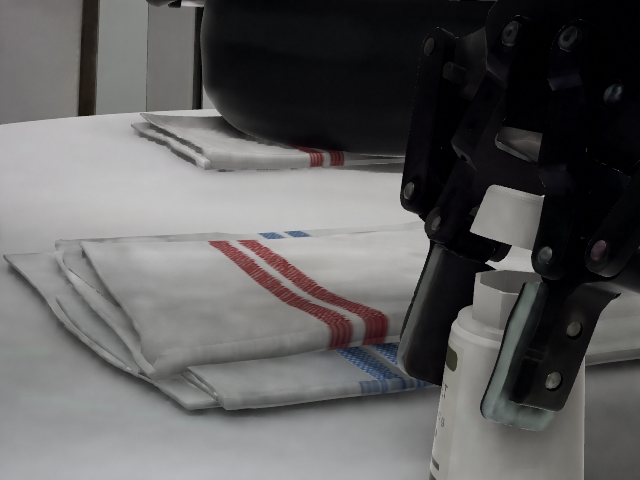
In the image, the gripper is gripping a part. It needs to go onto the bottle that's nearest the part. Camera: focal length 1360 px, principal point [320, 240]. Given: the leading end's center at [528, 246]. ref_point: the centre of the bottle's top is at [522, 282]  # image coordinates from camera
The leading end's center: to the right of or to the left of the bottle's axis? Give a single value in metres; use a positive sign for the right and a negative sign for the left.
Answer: 0.001
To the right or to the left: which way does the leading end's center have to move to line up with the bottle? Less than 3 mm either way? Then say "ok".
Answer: ok
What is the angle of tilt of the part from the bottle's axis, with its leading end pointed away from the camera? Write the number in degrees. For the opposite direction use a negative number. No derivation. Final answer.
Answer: -11
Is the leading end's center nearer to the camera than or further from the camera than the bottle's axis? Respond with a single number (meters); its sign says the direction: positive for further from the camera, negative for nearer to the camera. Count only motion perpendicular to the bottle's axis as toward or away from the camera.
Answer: 0.001
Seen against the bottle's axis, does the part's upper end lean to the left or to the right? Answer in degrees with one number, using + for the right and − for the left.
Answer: 10
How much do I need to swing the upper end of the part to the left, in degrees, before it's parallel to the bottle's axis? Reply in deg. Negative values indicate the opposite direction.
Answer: 10
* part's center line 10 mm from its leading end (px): [538, 212]
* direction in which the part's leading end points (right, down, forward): [-0.25, 0.96, 0.08]
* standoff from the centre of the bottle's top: 0.010 m
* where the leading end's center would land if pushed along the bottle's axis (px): [525, 281]
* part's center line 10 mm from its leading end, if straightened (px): [532, 211]
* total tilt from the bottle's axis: 15°
